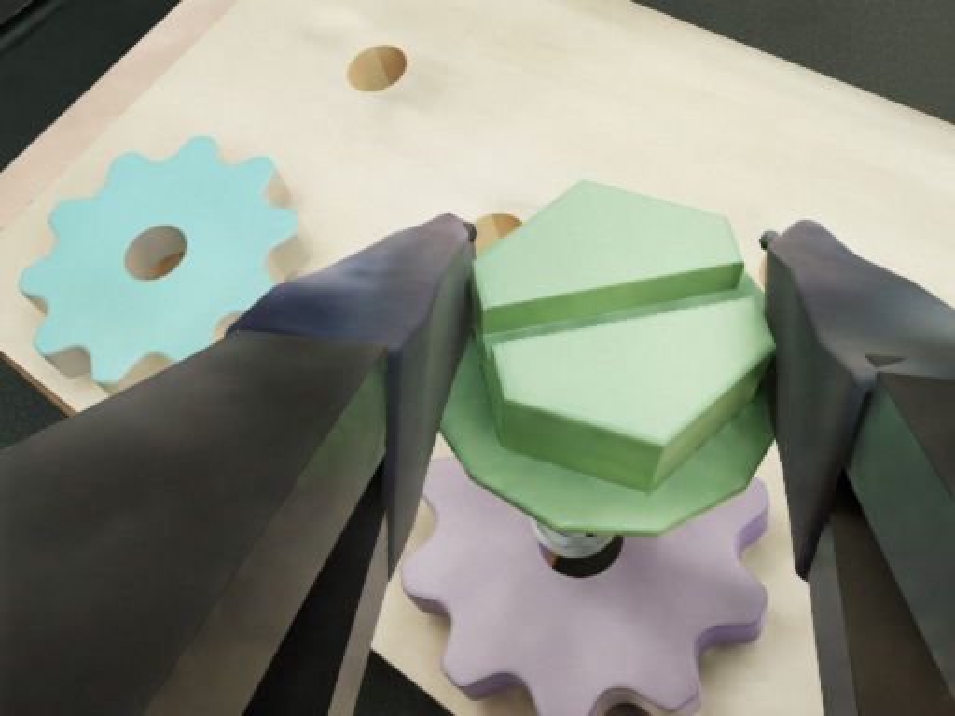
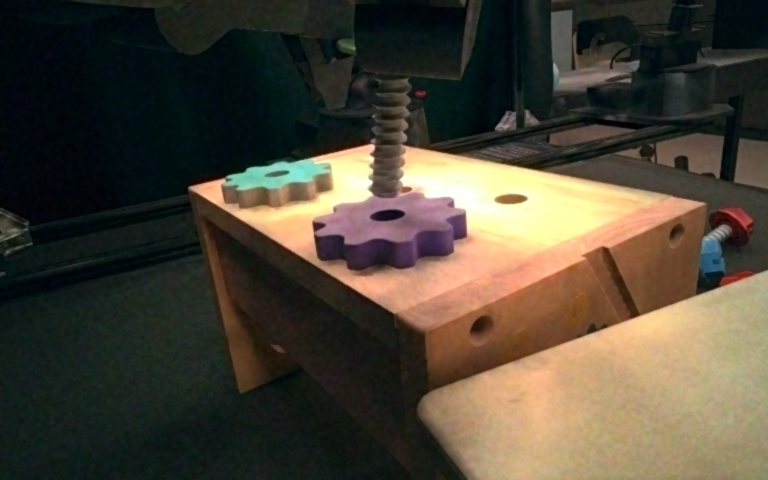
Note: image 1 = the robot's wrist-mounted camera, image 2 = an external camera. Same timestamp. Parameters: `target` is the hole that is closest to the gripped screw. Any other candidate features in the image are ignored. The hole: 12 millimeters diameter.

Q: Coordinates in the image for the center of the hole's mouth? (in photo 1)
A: (580, 536)
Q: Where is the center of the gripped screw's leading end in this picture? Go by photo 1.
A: (569, 518)
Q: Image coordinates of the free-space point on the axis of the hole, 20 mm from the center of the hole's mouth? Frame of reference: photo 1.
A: (560, 479)
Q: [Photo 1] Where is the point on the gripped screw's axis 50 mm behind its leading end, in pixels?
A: (605, 343)
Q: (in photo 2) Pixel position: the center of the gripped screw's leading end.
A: (383, 193)
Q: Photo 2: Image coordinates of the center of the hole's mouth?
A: (387, 214)
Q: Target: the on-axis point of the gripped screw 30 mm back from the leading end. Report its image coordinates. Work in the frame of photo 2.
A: (390, 104)
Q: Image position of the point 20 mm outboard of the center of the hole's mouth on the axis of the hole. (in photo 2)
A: (381, 157)
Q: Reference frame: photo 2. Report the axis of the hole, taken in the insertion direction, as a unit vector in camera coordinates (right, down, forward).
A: [0.10, 0.93, 0.36]
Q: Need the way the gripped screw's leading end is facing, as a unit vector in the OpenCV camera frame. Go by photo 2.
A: [-0.07, 0.89, 0.45]
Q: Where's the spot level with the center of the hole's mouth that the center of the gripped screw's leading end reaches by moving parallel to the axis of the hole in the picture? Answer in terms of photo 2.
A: (385, 215)
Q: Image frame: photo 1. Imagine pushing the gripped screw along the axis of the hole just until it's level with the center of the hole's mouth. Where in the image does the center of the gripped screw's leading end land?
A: (577, 539)
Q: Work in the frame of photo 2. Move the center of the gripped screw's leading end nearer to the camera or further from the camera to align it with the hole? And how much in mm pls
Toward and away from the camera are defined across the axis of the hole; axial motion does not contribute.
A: further, 0.3 mm
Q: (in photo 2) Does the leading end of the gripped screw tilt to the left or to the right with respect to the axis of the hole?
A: left
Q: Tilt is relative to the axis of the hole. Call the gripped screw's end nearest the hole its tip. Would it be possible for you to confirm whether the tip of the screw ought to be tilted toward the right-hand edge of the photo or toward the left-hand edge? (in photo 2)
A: It ought to be tilted toward the right-hand edge.
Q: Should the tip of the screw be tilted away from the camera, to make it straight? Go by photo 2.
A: No
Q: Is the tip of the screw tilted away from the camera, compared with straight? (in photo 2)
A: Yes
